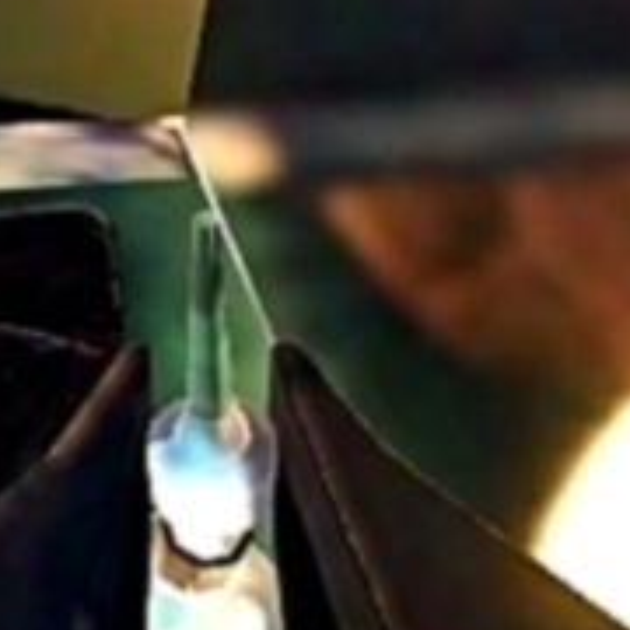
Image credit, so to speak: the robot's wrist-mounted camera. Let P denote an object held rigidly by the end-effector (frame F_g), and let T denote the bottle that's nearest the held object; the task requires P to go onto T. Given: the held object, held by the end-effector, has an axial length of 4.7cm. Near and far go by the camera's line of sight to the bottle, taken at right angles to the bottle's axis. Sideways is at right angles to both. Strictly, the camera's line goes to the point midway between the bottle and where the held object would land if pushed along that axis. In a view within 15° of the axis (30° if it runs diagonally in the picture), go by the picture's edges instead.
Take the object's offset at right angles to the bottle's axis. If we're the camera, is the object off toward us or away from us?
away from us
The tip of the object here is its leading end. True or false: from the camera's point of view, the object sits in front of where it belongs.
False
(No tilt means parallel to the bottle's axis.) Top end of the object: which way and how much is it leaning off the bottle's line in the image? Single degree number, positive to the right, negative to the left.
-13°
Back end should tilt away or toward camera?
away
